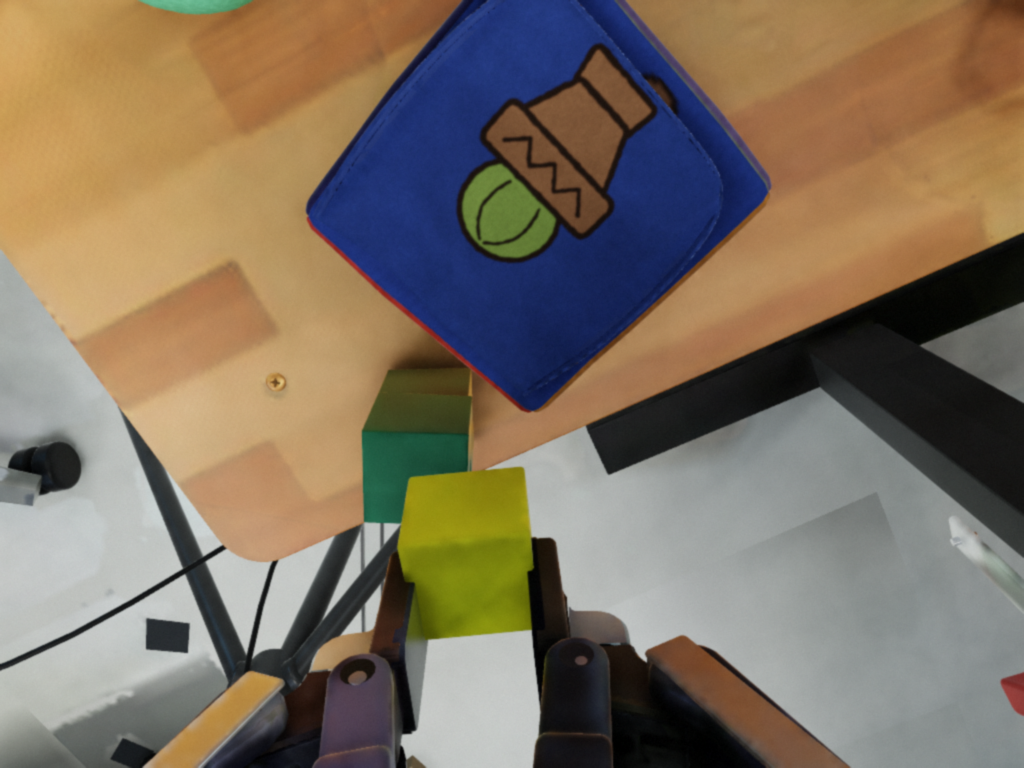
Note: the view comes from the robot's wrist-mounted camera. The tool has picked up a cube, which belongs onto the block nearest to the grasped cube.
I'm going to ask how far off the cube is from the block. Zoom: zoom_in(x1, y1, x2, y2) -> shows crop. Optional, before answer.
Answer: zoom_in(260, 260, 670, 670)
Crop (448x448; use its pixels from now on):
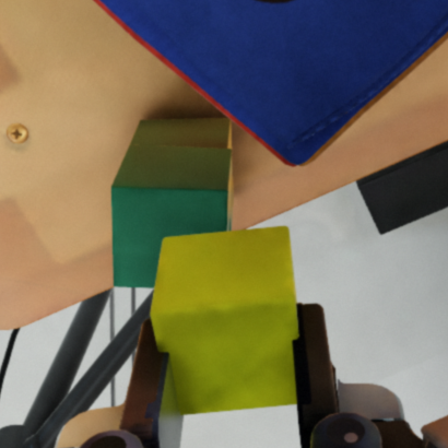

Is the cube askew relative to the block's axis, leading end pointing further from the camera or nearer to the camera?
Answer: Nearer
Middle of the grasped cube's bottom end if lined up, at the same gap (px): (161, 275)
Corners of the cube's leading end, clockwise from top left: (162, 235), (289, 223), (299, 321), (180, 333)
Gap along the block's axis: 17.2 mm
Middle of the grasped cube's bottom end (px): (233, 280)
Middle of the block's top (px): (169, 240)

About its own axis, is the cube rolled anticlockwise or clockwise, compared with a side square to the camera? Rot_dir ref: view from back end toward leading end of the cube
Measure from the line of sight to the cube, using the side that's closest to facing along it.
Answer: Anticlockwise
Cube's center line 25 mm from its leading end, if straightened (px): (229, 344)
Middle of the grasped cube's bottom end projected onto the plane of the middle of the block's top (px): (235, 244)

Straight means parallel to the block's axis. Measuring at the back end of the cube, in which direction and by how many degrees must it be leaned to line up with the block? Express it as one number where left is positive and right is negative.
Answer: +2.3°

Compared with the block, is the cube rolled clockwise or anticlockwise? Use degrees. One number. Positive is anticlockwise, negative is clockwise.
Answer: 8.3

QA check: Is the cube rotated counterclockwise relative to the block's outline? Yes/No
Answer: Yes
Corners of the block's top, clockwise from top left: (110, 185), (228, 190), (225, 292), (112, 287)
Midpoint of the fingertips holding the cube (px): (236, 350)
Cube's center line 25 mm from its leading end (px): (232, 355)
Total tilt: 6.7°
